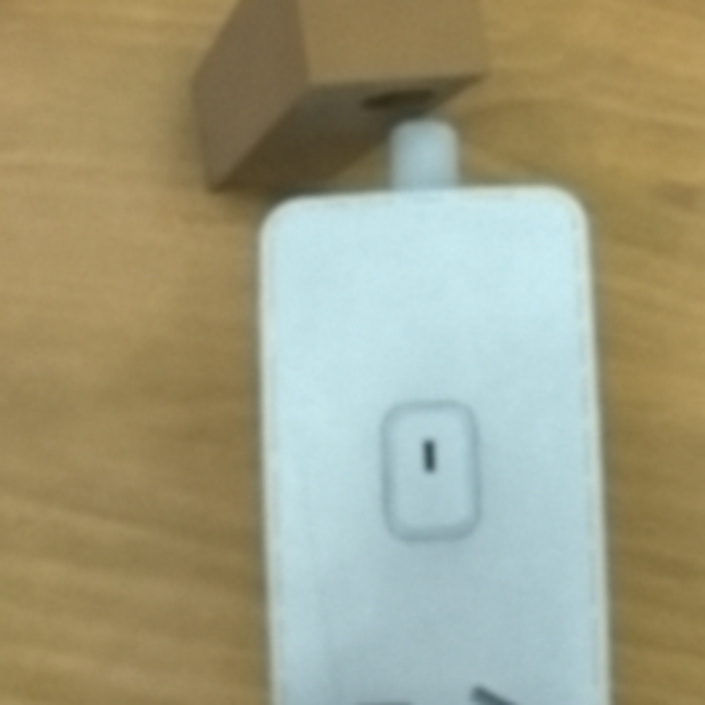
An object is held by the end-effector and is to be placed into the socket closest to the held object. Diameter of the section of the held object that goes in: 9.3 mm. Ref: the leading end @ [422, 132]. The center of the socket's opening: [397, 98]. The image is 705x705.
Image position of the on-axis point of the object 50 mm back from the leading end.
[434, 468]
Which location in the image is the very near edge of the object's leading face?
[421, 118]
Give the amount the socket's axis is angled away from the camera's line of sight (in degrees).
77°
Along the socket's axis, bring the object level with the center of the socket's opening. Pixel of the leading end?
[418, 109]
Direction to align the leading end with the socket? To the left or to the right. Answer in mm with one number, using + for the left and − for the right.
2.7
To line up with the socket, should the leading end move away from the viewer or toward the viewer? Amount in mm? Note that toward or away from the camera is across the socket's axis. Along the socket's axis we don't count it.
Toward, 9.0 mm
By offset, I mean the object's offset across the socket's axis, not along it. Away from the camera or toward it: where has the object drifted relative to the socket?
Away from it
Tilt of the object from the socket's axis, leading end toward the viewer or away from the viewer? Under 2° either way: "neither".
Away
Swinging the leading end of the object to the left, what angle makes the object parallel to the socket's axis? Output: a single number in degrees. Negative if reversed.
6
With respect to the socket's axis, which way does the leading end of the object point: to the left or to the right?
Right
